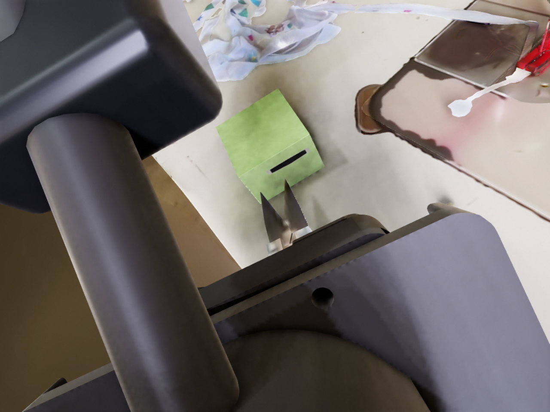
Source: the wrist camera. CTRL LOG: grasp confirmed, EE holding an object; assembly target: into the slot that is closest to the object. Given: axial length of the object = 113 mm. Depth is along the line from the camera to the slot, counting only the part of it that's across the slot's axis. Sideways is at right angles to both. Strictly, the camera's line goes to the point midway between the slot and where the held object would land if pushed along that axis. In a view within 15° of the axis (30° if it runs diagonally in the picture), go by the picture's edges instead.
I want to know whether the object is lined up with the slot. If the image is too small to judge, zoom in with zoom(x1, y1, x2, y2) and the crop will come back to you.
zoom(220, 130, 350, 260)
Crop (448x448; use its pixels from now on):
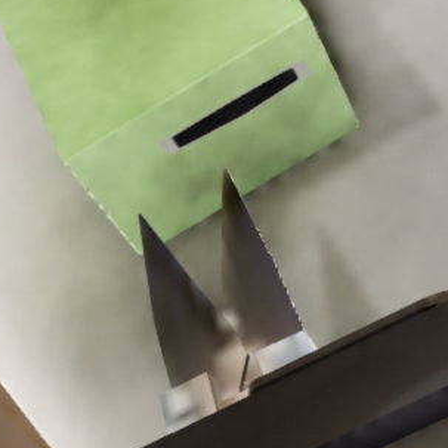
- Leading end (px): (182, 190)
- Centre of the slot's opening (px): (235, 109)
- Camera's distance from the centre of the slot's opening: 22.3 cm
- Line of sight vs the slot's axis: 48.3 deg
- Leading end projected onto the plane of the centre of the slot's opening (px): (164, 155)
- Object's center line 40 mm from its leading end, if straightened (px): (278, 372)
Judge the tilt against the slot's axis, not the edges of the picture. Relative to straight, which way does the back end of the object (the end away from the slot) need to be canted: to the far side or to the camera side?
Far side
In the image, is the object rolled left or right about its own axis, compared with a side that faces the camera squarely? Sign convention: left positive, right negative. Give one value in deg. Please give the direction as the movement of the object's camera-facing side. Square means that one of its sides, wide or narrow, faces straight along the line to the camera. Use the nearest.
11.9
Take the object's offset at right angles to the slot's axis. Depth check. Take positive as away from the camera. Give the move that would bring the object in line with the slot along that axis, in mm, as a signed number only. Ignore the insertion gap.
-1.2
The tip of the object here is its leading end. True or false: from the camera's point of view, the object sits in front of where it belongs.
False
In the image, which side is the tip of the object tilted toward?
Right
